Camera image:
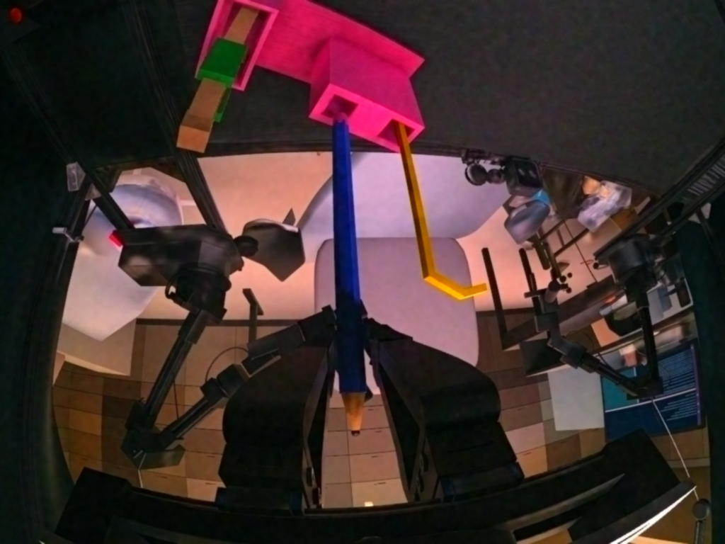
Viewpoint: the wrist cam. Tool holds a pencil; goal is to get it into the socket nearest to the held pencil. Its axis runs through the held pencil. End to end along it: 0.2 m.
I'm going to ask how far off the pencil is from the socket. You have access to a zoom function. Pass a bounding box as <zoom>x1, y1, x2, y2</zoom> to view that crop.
<zoom>300, 70, 400, 170</zoom>
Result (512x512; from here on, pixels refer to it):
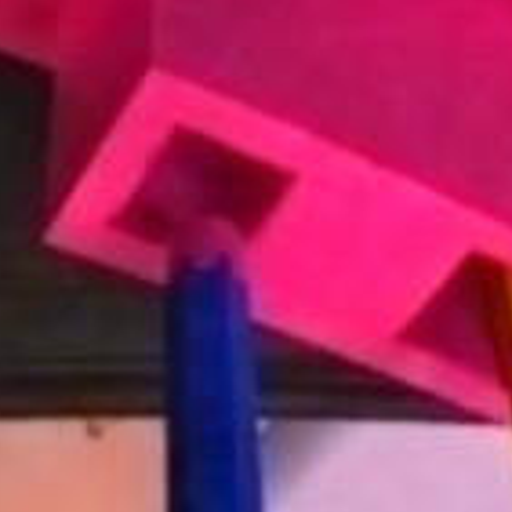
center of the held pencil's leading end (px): [204, 242]
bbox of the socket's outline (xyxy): [106, 123, 298, 270]
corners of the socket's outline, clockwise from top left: [172, 123], [298, 176], [228, 270], [106, 224]
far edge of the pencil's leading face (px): [206, 272]
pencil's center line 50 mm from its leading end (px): [213, 475]
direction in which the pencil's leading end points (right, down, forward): [-0.07, -0.88, 0.48]
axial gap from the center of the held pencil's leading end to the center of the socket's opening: 7.8 mm
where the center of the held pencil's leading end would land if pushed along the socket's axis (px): [203, 209]
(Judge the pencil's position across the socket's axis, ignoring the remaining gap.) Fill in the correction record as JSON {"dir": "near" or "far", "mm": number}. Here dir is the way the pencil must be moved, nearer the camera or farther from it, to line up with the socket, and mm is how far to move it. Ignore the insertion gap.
{"dir": "near", "mm": 1.9}
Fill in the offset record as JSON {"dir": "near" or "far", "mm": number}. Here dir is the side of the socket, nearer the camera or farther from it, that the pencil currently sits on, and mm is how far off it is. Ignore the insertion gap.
{"dir": "far", "mm": 1.9}
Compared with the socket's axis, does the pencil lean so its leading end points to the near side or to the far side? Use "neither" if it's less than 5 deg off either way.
neither
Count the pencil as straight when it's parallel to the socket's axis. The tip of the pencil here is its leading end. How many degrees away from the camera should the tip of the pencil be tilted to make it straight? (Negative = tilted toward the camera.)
-4°
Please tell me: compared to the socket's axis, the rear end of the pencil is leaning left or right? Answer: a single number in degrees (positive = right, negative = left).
0
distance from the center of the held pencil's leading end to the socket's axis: 1.9 mm
